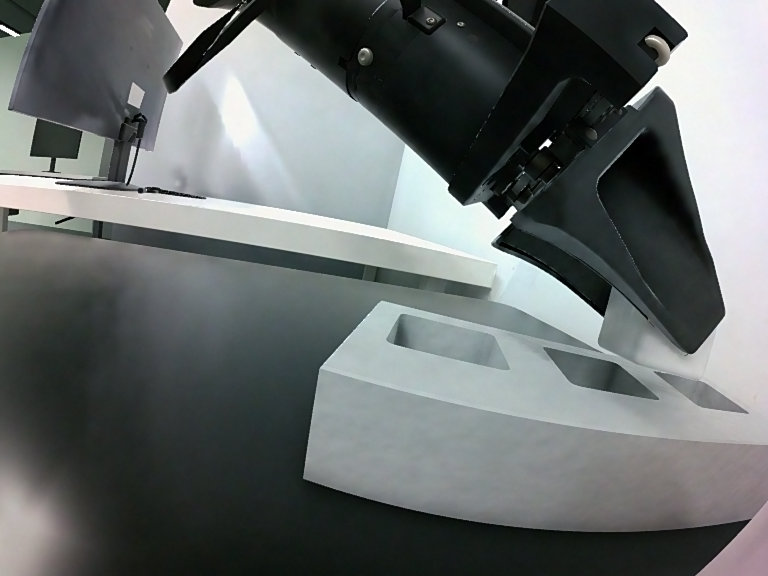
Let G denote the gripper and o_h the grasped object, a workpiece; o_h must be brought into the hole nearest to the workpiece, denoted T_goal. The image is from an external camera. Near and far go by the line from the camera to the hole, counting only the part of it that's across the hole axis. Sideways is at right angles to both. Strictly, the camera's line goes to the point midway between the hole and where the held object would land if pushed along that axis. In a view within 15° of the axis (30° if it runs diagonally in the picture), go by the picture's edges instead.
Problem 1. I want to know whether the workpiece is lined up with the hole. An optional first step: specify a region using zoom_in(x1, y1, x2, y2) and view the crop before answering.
zoom_in(480, 240, 760, 520)
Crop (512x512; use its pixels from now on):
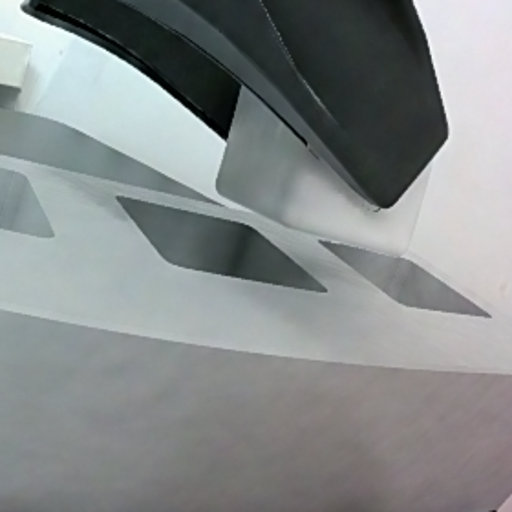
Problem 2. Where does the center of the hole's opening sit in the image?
[216, 241]
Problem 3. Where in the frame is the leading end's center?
[304, 227]
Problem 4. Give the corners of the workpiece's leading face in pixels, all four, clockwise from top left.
[208, 193], [320, 224], [405, 263], [282, 230]
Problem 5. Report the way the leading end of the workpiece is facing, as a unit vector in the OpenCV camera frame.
[-0.25, 0.96, 0.08]
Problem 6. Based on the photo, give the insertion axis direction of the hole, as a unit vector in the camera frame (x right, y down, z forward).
[-0.21, 0.96, 0.18]
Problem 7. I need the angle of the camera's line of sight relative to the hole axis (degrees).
76 degrees
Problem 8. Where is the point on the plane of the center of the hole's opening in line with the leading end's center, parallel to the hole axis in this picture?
[290, 262]
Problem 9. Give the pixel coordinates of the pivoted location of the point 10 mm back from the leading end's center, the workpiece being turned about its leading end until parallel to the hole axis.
[321, 178]
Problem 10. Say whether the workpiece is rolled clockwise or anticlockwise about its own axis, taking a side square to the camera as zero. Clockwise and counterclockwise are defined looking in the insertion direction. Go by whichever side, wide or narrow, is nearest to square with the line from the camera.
anticlockwise
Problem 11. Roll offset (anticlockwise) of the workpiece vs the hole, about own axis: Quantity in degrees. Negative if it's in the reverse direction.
-2
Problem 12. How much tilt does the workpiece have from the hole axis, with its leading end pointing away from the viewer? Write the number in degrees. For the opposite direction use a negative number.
-6
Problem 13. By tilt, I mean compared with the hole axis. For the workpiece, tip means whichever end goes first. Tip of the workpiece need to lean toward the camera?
No
